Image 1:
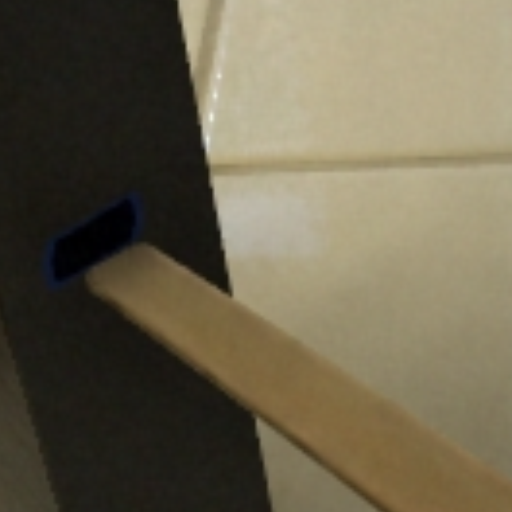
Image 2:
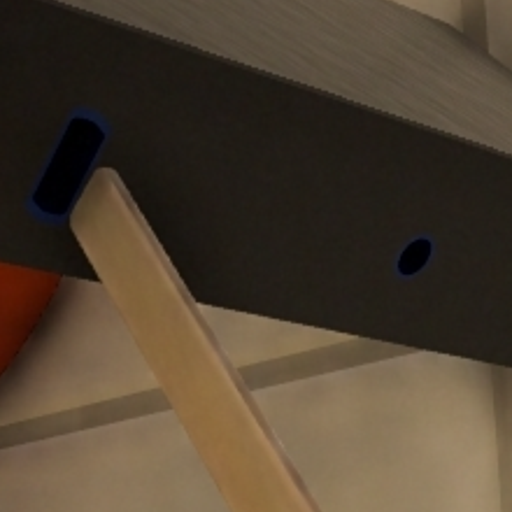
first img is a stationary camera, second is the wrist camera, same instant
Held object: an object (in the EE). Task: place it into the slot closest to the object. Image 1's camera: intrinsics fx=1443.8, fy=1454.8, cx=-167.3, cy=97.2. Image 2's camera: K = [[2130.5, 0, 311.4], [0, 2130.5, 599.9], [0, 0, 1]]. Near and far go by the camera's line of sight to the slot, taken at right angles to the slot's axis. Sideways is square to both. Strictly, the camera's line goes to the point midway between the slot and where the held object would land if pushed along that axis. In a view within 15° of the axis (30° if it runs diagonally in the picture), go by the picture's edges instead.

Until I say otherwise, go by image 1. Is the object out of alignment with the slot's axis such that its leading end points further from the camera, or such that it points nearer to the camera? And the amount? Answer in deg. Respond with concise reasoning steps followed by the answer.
If it were straight, the object would be seen about 47° from end-on
It's seen about 34° from end-on
Its rear end leans 47 - 34 = 13° nearer to the camera, so its leading end points further from the camera
=> 13° further
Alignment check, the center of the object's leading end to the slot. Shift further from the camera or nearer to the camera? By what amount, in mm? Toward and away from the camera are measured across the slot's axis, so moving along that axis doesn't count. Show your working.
Image 1: leading end at (115, 263), slot at (94, 240)
Image 2: leading end at (90, 194), slot at (68, 167)
Let g be the gap along the axis, d the offset away from image 1's camera, and s the offset downward in image 1
s ≈ 0.4 mm
In image 1 it looks 2.1 mm out along the axis: 0.72 g + 0.7 d = 2.1
In image 2 it looks 0.3 mm across the axis (down is positive): -0.79 d + 0.62 s = 0.3
Solving: g = 3.0 mm, d = -0.1 mm
=> 0.1 mm further
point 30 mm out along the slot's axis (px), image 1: (409, 474)
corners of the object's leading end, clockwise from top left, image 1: (80, 273), (144, 238), (149, 253), (86, 288)
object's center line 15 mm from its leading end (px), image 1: (225, 349)
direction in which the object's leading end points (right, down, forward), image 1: [-0.27, -0.25, 0.93]
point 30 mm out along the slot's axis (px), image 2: (315, 400)
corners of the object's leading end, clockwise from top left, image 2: (100, 161), (115, 165), (80, 226), (65, 222)
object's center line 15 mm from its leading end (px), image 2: (164, 321)
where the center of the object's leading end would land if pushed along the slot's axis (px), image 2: (67, 172)
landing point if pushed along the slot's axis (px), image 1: (89, 244)
